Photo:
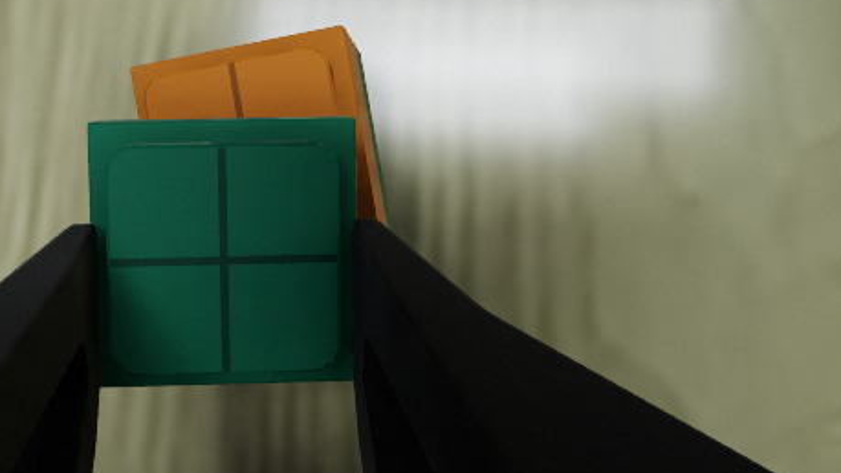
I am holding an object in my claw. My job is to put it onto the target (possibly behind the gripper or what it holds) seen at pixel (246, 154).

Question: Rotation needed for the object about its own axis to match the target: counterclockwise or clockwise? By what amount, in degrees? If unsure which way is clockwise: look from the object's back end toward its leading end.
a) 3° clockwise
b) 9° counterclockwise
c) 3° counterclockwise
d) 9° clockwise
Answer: b
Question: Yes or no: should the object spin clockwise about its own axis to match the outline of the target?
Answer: No
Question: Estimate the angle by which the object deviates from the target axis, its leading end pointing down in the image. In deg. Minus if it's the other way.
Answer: -6
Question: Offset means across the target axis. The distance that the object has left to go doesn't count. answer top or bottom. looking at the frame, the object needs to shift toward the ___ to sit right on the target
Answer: top
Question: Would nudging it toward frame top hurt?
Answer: No
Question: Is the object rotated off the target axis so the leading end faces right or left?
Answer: Left
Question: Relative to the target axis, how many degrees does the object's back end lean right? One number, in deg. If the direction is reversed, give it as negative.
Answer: 12
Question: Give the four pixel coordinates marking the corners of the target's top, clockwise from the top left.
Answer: [138, 77], [325, 40], [359, 234], [169, 266]
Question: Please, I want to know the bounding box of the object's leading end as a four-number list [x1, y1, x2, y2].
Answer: [97, 115, 350, 367]
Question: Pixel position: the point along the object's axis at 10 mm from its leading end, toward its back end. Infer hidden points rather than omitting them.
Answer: [224, 254]
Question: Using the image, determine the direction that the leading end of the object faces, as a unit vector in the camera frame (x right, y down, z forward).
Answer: [-0.04, -0.07, 1.00]
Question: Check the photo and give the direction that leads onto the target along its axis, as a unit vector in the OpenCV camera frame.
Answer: [0.16, 0.02, 0.99]
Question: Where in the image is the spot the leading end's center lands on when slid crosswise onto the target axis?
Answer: [230, 151]
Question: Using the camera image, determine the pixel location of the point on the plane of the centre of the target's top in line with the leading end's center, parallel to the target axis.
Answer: [242, 238]
